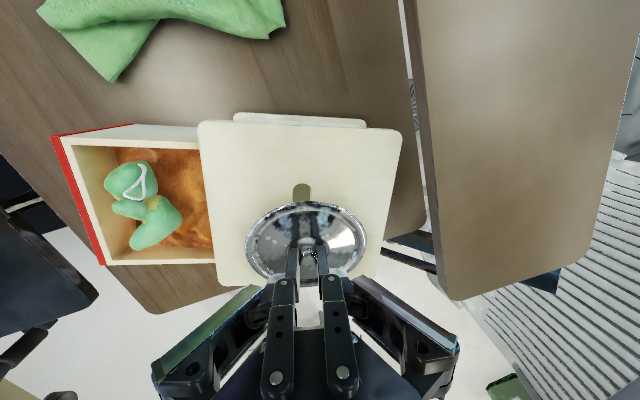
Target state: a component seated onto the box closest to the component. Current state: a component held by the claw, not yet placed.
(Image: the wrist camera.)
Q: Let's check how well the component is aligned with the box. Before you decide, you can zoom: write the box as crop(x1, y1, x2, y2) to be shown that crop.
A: crop(90, 60, 430, 400)
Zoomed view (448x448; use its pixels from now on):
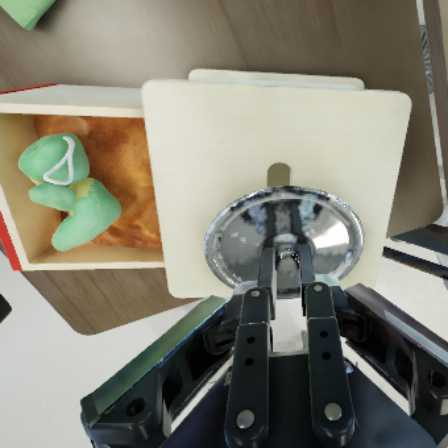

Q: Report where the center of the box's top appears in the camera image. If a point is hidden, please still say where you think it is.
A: (279, 206)

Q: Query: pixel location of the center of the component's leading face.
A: (286, 248)

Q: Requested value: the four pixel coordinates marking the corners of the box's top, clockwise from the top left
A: (136, 78), (415, 93), (375, 292), (169, 299)

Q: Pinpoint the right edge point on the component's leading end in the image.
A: (363, 241)

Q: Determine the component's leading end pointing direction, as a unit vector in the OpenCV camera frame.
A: [-0.10, -0.58, 0.81]

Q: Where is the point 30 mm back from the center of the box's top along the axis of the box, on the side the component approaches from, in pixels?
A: (282, 232)

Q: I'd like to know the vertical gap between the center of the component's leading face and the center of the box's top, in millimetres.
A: 14.5 mm

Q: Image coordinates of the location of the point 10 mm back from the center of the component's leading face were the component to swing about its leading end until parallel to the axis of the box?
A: (287, 258)

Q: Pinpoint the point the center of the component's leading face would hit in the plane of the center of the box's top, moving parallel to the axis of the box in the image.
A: (284, 236)

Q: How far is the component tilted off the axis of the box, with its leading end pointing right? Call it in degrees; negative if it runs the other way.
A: 1

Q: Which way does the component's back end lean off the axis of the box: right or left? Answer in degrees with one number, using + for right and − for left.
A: -1

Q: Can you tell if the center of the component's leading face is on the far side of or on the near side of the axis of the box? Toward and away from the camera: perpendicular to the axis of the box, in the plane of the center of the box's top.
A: Far side

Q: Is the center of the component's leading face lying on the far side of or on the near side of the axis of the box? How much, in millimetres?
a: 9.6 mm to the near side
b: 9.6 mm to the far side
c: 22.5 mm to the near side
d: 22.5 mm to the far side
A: d

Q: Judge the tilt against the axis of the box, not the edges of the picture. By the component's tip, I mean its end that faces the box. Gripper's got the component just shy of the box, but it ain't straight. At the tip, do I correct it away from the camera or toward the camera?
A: Away

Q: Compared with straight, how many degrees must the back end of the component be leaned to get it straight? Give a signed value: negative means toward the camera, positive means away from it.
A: -12°

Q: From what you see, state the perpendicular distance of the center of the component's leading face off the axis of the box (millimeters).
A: 22.5 mm
